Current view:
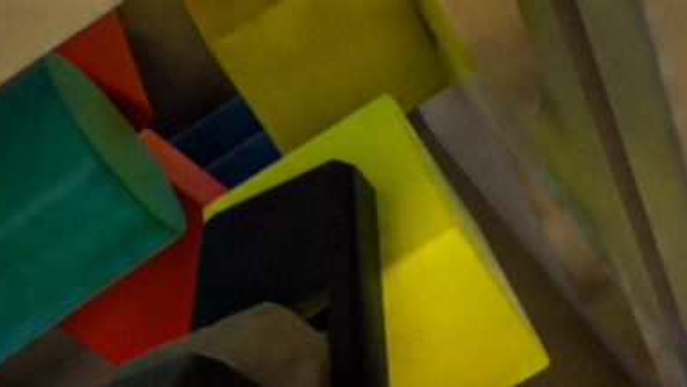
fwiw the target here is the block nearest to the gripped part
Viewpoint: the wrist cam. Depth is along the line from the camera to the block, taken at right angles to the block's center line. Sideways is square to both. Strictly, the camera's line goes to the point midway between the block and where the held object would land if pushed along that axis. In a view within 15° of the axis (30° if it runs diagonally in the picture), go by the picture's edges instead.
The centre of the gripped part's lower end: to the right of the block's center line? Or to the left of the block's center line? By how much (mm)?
11.1 mm left

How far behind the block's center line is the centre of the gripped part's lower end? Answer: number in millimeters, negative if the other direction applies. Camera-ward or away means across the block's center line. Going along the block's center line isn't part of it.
8.1

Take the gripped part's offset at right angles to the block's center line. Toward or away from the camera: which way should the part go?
Toward the camera

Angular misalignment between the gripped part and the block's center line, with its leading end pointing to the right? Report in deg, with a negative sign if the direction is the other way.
6.6

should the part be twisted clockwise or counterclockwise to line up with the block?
clockwise
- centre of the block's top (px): (338, 68)
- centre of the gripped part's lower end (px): (347, 217)
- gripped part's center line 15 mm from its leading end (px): (373, 286)
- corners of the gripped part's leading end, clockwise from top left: (199, 207), (387, 88), (478, 226), (313, 325)
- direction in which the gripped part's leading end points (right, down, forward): [-0.27, -0.64, 0.72]
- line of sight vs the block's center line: 31.8 degrees
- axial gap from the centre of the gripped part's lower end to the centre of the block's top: 21.1 mm
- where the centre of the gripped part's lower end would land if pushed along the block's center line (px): (303, 144)
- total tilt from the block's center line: 6.6 degrees
